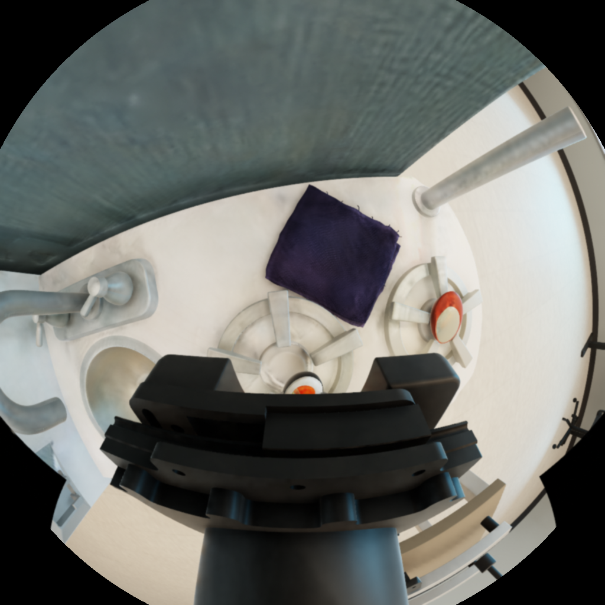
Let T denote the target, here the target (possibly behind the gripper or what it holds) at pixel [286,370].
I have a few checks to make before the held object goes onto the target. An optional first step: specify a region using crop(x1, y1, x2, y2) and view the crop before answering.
crop(250, 330, 360, 440)
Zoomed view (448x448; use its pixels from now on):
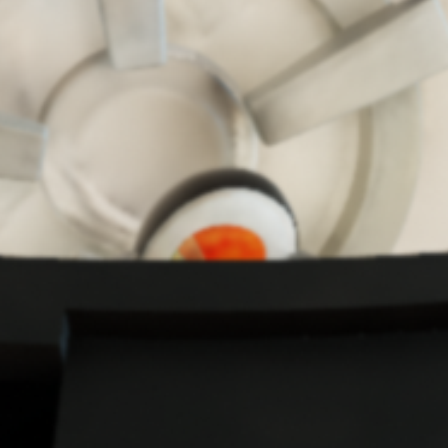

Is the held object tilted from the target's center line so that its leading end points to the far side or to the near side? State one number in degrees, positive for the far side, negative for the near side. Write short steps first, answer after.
If it were straight, the held object would be seen about 24° from end-on
It's seen about 13° from end-on
Its back end leans 24 - 13 = 11° to the near side, so its leading end points to the far side
Final answer: +11

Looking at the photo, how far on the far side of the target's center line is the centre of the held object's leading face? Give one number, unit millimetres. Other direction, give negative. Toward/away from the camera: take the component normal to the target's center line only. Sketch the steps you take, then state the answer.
Leading end at (210, 248), target at (149, 162)
Gap along the axis ≈ 29.1 mm
Pushed straight on, it lands at (191, 199)
Its miss has a component of 47.8 px to the far side
Scale that way ≈ 4.25 px/mm
Offset = 47.8 / 4.25 = 11.2 mm
Final answer: +11.2

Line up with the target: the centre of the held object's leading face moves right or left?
left

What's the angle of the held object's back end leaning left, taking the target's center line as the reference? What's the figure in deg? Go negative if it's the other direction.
0

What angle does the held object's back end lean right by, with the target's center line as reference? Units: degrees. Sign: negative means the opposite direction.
0

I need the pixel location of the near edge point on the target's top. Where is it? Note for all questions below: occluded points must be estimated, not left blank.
(124, 87)

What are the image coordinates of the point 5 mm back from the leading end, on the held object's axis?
(212, 253)

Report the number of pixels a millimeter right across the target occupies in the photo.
4.6

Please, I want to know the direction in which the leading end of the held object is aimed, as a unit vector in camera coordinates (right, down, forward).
[-0.09, 0.16, 0.98]

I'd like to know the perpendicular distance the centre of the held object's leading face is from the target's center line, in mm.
12.8
